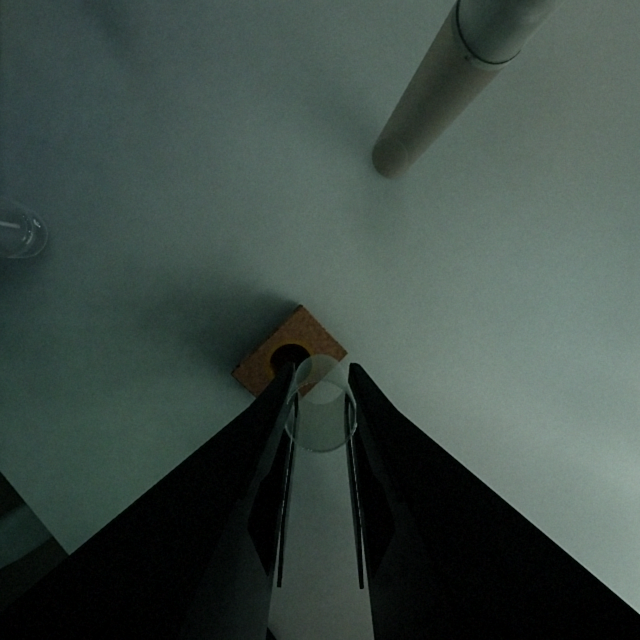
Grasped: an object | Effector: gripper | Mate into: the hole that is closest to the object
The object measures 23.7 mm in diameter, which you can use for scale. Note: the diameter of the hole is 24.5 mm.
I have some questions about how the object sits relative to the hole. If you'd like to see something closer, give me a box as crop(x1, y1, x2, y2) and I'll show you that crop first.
crop(240, 320, 370, 450)
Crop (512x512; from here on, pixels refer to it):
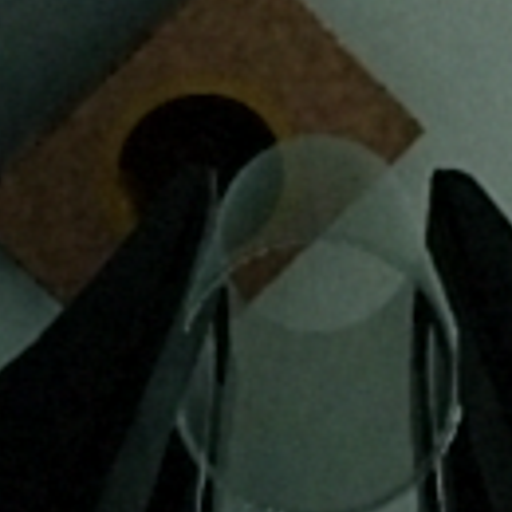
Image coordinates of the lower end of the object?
(316, 233)
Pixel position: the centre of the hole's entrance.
(201, 176)
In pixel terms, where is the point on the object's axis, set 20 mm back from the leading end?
(316, 290)
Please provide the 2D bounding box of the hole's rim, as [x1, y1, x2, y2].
[116, 94, 284, 257]
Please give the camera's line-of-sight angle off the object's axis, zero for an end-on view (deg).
16
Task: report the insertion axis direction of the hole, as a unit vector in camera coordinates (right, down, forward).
[-0.14, -0.08, 0.99]
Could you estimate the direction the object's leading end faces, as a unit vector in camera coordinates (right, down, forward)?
[0.00, -0.03, 1.00]
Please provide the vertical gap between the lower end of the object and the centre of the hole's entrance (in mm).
27
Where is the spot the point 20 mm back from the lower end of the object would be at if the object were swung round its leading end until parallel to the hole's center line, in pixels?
(346, 300)
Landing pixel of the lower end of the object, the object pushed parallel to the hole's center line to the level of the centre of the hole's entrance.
(290, 173)
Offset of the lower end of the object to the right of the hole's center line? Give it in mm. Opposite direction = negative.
13
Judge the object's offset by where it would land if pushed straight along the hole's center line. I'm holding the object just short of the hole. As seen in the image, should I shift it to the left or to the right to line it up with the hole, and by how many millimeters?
To the left, 13 mm
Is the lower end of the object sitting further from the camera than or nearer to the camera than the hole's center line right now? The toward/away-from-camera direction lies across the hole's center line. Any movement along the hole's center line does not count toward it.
further
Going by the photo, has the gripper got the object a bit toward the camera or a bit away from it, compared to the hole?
A bit away from the camera, 3 mm.
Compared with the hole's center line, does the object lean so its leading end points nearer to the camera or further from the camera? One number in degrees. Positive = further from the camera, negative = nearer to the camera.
5
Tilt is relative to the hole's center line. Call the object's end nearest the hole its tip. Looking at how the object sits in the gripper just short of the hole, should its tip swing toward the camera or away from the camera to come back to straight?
Its tip should swing 5° toward the camera.
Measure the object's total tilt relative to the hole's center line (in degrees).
9
